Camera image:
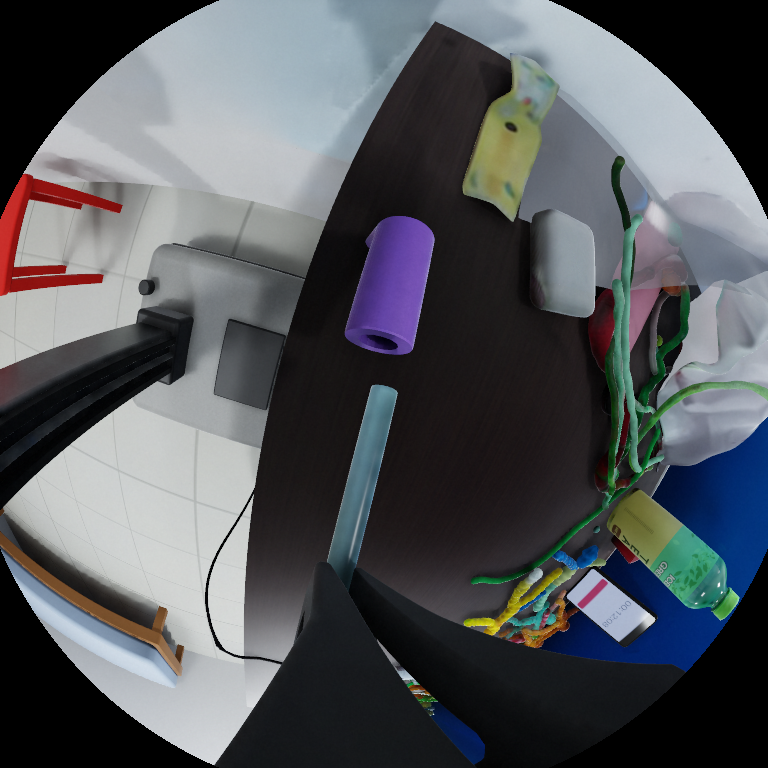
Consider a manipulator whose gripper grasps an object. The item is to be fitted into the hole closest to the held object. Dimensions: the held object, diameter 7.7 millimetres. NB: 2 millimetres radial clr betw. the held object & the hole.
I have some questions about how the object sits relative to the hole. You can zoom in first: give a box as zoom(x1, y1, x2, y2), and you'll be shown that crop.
zoom(300, 240, 530, 470)
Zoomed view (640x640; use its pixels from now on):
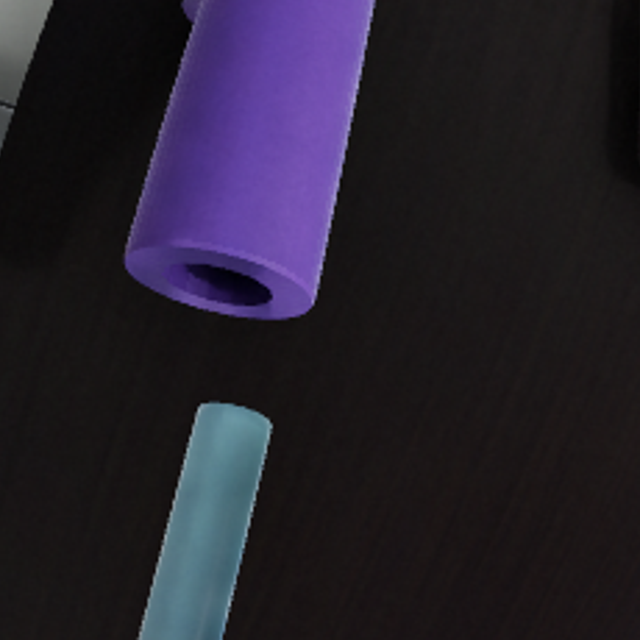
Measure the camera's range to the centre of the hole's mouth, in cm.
8.3 cm
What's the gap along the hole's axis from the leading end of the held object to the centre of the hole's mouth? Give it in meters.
0.0127 m
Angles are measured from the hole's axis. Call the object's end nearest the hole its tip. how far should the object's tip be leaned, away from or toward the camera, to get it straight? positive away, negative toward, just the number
-9°
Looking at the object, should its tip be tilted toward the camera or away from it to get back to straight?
toward
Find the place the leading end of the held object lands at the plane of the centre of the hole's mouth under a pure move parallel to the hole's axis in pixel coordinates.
(261, 301)
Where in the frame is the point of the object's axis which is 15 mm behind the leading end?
(199, 560)
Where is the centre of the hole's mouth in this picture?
(217, 285)
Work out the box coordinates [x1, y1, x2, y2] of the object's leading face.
[198, 402, 271, 431]
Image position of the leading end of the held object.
(234, 417)
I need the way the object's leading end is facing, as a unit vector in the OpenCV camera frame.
[0.23, -0.92, 0.33]
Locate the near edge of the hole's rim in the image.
(220, 267)
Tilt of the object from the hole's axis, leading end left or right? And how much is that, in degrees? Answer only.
1° right
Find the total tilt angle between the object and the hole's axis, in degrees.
9
